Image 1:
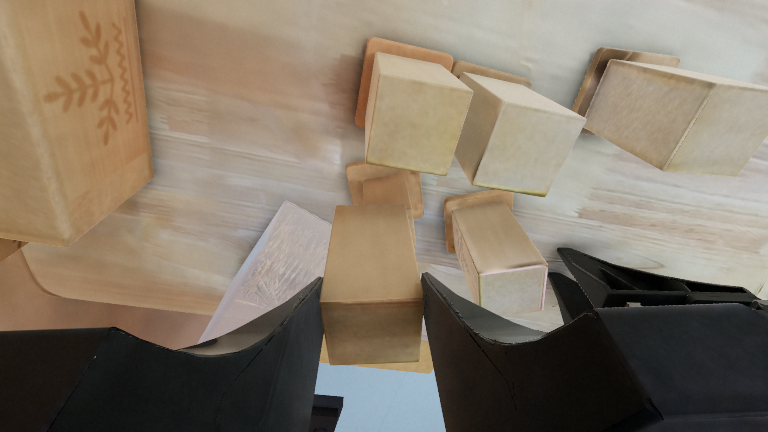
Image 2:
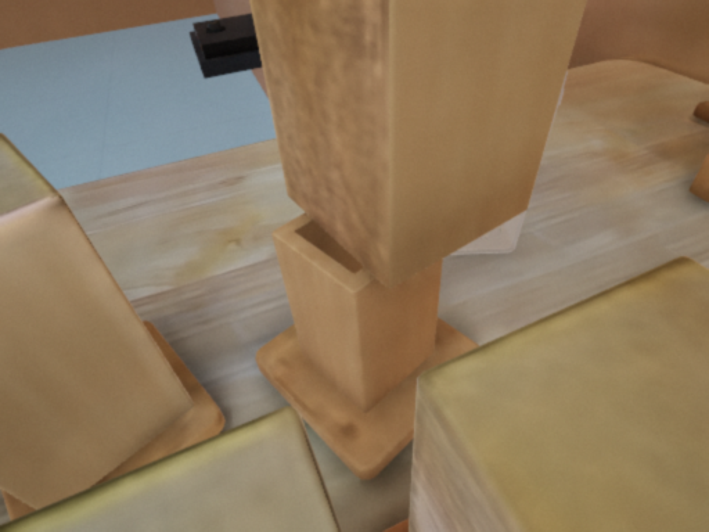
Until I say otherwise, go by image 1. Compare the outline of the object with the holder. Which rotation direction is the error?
Clockwise
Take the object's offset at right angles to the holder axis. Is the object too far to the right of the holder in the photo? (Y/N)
N
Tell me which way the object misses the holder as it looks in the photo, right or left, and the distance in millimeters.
Left, 12.2 millimeters
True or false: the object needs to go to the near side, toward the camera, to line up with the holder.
False
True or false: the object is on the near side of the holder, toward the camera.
True
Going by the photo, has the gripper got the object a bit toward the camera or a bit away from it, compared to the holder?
A bit toward the camera, 2.7 mm.
